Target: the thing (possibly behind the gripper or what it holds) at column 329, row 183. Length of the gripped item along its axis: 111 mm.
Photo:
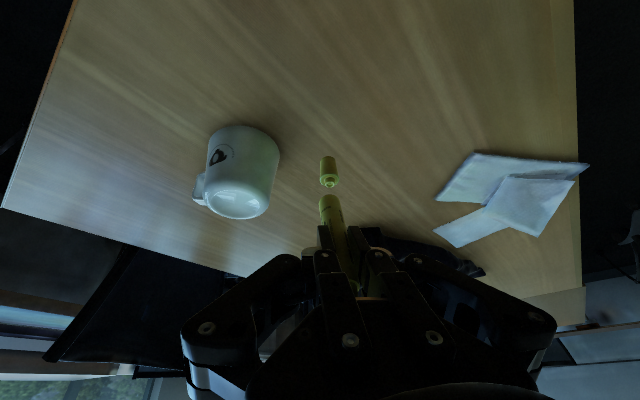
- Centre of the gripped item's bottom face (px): x=329, y=202
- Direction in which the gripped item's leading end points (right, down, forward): [-0.07, -0.52, 0.85]
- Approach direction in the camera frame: [-0.05, -0.80, 0.60]
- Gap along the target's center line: 24.5 mm
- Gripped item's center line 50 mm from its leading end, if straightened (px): x=333, y=257
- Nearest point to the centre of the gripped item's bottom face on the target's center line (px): x=332, y=204

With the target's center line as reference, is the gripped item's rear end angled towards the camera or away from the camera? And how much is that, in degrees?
Towards, 22°

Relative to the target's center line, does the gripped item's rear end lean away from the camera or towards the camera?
Towards

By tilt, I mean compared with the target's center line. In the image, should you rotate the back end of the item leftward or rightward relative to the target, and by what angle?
Leftward, 3°
